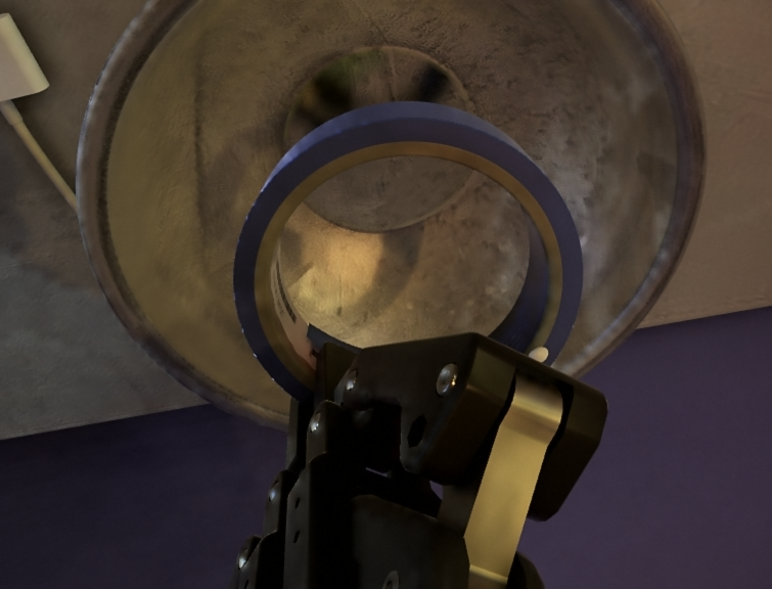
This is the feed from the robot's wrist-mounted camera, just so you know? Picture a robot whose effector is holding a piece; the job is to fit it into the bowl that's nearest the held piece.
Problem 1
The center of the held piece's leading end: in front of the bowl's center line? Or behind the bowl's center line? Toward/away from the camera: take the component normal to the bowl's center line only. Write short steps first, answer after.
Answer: Leading end at [405, 260], bowl at [401, 246]
Gap along the axis ≈ 13.8 mm
Pushed straight in, it lands at [400, 236]
Its miss has a component of 10.0 px toward the viewer
Scale that way ≈ 2.59 px/mm
Offset = 10.0 / 2.59 = 3.9 mm
So: in front
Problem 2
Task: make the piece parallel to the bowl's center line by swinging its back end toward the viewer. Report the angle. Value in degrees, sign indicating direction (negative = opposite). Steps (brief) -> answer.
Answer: If it were straight, the piece would be seen about 35° from end-on
It's seen about 23° from end-on
Its back end leans 35 - 23 = 12° toward the viewer, so its leading end points away from the viewer
So: -12
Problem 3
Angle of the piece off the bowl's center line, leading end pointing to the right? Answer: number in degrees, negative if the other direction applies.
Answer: 2
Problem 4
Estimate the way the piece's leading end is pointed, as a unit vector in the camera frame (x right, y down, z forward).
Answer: [-0.01, -0.43, 0.90]
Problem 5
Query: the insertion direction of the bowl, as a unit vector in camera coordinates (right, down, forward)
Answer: [-0.09, -0.61, 0.79]
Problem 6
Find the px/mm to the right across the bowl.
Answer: 3.1
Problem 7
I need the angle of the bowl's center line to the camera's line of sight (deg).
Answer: 34
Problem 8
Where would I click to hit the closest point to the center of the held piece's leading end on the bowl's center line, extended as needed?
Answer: [406, 270]
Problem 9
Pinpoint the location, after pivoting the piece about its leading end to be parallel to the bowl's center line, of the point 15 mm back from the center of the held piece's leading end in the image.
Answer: [410, 290]
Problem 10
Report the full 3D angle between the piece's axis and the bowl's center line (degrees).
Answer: 13
